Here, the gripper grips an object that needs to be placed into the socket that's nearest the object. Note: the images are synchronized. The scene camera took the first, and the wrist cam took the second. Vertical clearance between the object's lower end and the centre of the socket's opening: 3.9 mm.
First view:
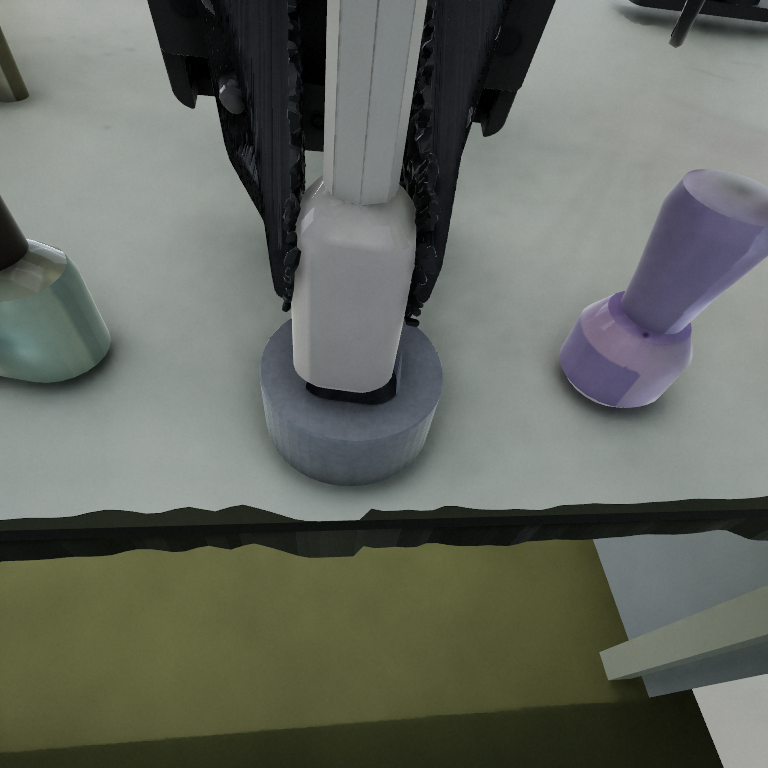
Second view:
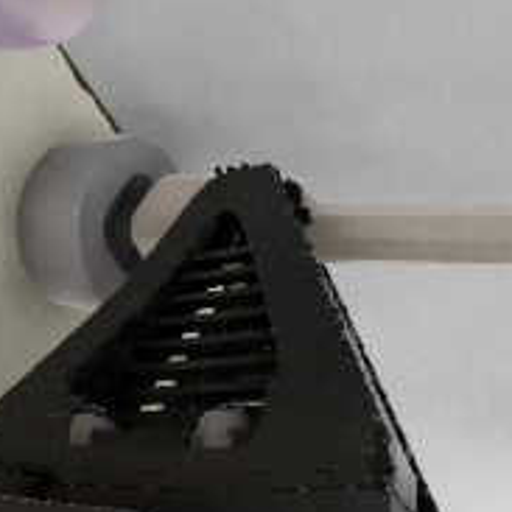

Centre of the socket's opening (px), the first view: (353, 363)
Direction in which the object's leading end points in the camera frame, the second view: [-0.84, 0.05, 0.55]
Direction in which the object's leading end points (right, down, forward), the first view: [-0.12, 0.63, 0.77]
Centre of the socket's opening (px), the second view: (139, 227)
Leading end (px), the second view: (159, 227)
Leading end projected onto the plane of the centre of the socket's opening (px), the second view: (146, 226)
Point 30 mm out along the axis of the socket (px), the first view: (362, 261)
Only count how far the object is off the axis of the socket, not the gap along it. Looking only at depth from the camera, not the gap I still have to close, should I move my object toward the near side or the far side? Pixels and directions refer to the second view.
Toward the near side.
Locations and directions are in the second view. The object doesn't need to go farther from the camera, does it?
No, it doesn't.
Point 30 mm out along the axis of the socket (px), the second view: (247, 233)
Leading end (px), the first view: (345, 358)
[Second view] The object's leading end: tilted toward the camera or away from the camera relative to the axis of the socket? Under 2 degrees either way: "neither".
neither
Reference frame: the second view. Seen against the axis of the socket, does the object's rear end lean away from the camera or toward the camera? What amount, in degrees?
Toward, 1 degree
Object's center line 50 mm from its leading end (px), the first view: (365, 136)
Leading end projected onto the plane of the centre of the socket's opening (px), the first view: (344, 369)
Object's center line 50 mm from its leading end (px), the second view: (353, 234)
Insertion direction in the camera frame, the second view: [-0.84, 0.04, 0.54]
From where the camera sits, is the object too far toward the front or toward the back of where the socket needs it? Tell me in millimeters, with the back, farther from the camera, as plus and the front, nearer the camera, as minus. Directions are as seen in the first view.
-2.1 mm
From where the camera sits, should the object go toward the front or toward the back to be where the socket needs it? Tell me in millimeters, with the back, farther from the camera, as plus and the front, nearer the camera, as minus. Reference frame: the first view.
+2.1 mm
